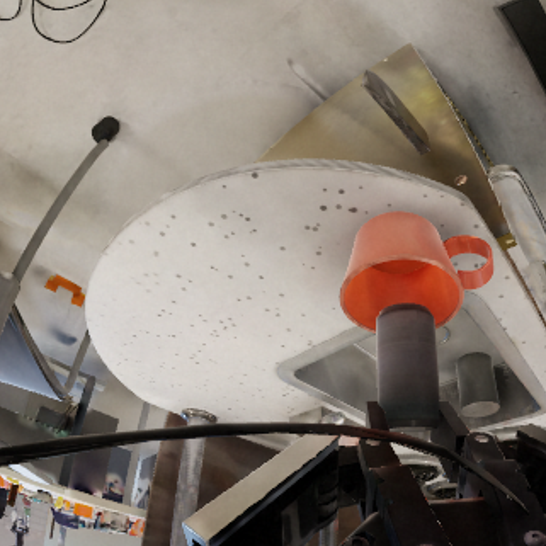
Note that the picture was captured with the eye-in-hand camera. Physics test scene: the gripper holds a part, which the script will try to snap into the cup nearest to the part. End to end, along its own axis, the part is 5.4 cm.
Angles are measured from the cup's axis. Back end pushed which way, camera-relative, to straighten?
Toward the camera.
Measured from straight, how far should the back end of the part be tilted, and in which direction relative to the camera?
15°, toward the camera
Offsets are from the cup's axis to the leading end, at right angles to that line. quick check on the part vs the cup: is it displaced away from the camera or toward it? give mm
away from the camera, 4.2 mm
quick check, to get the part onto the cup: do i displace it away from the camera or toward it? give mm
toward the camera, 4.2 mm
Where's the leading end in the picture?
(404, 313)
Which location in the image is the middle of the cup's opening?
(402, 301)
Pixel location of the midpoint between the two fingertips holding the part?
(406, 417)
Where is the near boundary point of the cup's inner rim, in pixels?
(398, 260)
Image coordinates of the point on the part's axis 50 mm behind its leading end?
(409, 420)
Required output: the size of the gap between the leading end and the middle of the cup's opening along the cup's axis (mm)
3.7 mm
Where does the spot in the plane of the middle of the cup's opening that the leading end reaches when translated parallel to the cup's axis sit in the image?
(404, 307)
